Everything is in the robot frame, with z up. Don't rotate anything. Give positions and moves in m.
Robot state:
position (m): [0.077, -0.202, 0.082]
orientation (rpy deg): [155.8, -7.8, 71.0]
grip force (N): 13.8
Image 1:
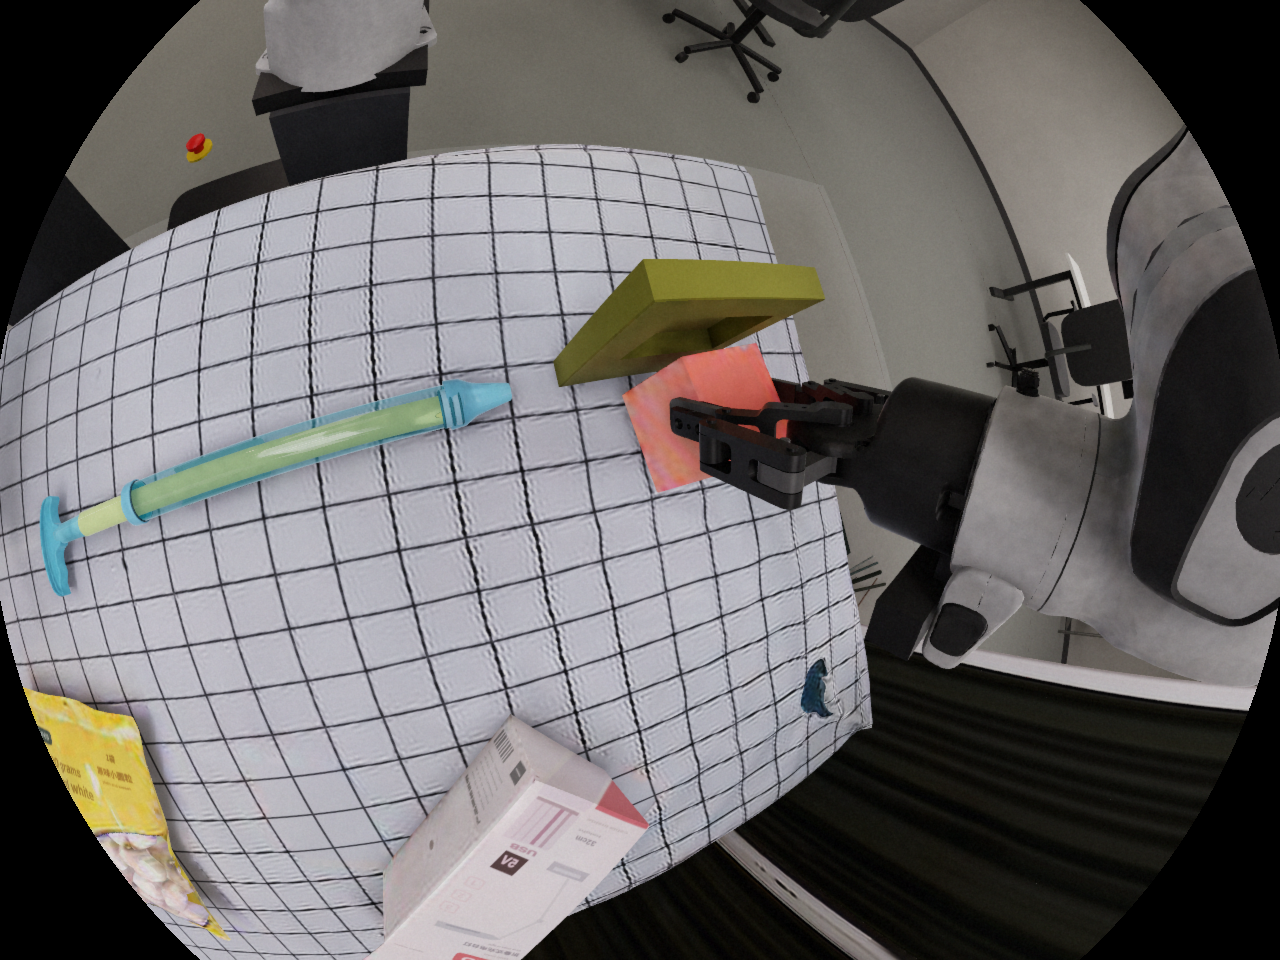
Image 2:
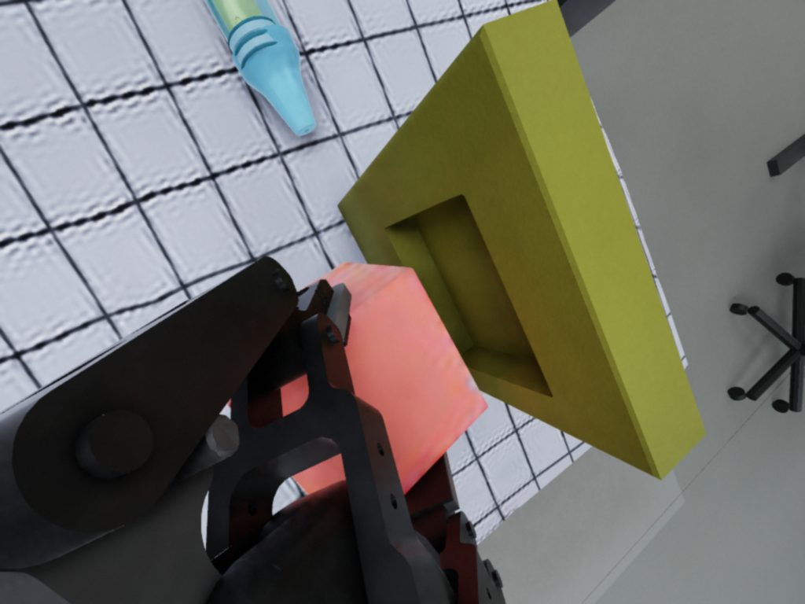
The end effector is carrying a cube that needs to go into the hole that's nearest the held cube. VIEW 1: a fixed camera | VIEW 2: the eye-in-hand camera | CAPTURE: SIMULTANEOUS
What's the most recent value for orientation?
[155.8, -7.8, 71.0]
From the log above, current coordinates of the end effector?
[0.077, -0.202, 0.082]
